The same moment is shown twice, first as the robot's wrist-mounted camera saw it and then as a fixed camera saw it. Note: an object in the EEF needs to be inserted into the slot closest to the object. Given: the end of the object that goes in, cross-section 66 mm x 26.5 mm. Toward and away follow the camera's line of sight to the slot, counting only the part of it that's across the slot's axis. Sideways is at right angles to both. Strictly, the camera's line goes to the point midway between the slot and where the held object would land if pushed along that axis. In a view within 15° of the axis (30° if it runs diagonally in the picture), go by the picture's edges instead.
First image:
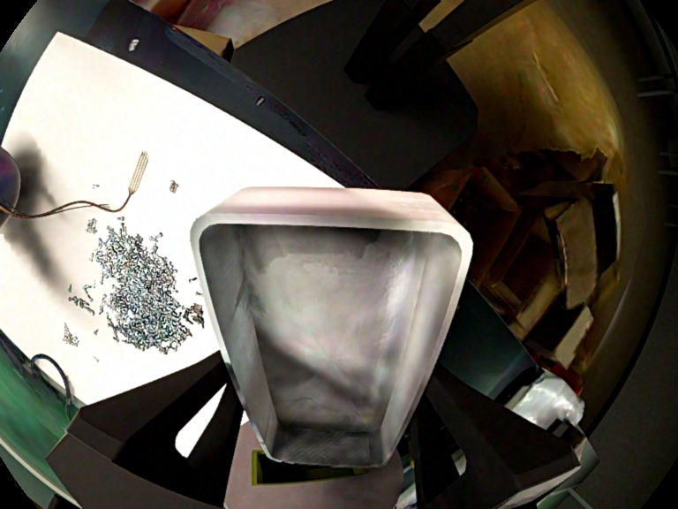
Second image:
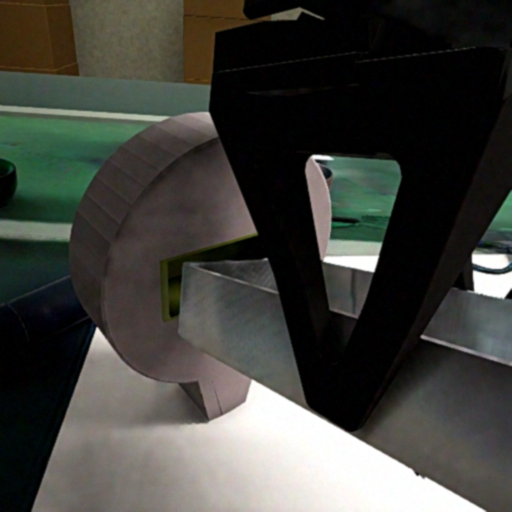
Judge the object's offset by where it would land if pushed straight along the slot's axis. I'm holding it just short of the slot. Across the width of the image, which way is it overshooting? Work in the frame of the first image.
To the right.
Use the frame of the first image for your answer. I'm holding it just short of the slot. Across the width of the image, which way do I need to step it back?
To the left.
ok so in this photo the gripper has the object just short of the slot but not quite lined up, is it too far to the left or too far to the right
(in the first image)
too far to the right
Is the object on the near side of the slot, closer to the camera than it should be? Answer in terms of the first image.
Yes
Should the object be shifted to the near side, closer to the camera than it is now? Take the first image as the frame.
No
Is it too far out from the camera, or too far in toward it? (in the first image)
Too far in toward the camera, 3.3 mm.
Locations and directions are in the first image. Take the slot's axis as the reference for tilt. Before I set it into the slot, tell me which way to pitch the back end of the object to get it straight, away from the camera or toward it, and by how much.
Away from the camera by 15.4°
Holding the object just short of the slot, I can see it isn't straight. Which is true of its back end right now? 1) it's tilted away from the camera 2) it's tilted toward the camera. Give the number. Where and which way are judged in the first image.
2
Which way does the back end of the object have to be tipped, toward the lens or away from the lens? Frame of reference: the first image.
Away from the lens
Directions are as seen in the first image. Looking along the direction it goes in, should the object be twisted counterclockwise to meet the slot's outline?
Yes.
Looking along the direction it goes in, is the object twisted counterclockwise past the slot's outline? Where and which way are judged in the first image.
No.
